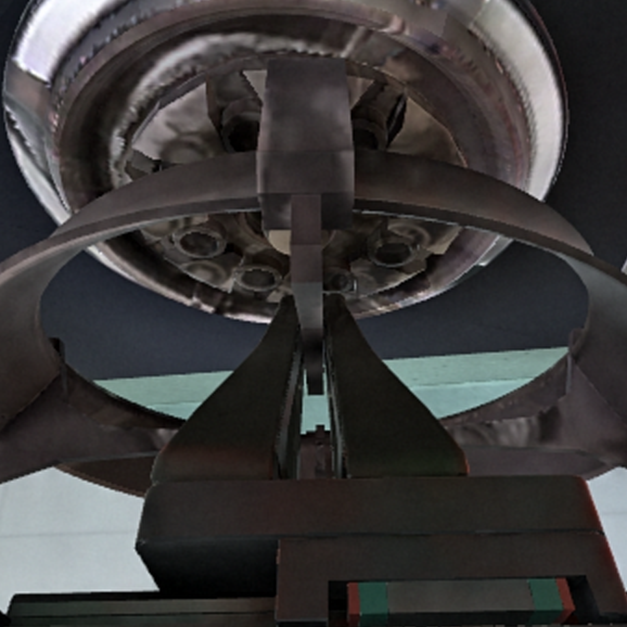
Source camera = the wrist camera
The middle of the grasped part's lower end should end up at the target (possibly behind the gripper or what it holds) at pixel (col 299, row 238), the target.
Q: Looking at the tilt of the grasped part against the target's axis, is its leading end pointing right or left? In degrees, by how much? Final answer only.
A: 1 degree left
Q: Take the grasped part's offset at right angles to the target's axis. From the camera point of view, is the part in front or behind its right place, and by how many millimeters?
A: Behind, 2.5 mm
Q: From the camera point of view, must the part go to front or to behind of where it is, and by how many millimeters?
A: To front, 2.5 mm
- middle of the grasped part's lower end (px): (316, 331)
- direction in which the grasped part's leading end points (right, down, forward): [-0.02, -0.89, 0.46]
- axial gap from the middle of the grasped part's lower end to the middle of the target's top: 44.6 mm
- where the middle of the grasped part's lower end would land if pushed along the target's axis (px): (317, 242)
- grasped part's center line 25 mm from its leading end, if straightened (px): (316, 389)
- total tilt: 1 degree
